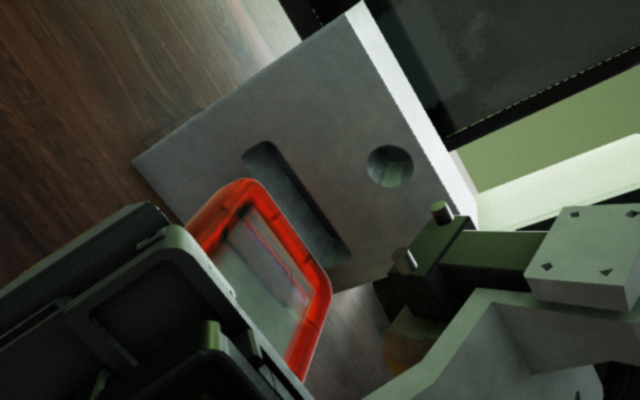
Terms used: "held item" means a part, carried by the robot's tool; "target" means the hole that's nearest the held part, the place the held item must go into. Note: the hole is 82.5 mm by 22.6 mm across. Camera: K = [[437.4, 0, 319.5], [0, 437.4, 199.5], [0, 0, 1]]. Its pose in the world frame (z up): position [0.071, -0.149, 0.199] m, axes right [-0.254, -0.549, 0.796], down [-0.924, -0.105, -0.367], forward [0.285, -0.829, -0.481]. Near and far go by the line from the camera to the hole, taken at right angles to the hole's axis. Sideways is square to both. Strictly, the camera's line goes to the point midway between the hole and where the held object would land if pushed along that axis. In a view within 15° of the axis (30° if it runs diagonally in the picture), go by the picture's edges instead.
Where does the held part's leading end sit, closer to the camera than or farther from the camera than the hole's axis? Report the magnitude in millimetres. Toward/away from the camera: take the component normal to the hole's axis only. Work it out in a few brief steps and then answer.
Leading end at (283, 236), hole at (298, 208)
Gap along the axis ≈ 14.2 mm
Pushed straight in, it lands at (291, 221)
Its miss has a component of 14.2 px farther from the camera
Scale that way ≈ 1.44 px/mm
Offset = 14.2 / 1.44 = 9.9 mm
Answer: 9.9 mm farther

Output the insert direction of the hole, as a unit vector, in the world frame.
[0.64, -0.77, 0.00]

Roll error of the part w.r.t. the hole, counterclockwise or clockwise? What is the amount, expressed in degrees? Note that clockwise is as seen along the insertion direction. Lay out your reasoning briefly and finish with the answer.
Across its leading end, its midline runs from (245, 184) to (317, 283)
Matched to the hole, that would run from (244, 185) to (318, 282)
So it's rolled about 1° clockwise
Answer: 1° clockwise

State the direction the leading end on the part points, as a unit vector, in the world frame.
[0.64, -0.77, 0.00]

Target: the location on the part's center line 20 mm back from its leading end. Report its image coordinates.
(269, 259)

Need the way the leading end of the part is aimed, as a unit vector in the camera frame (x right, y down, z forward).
[0.26, -0.51, 0.82]

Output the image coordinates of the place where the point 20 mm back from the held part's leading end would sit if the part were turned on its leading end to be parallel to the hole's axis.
(269, 260)
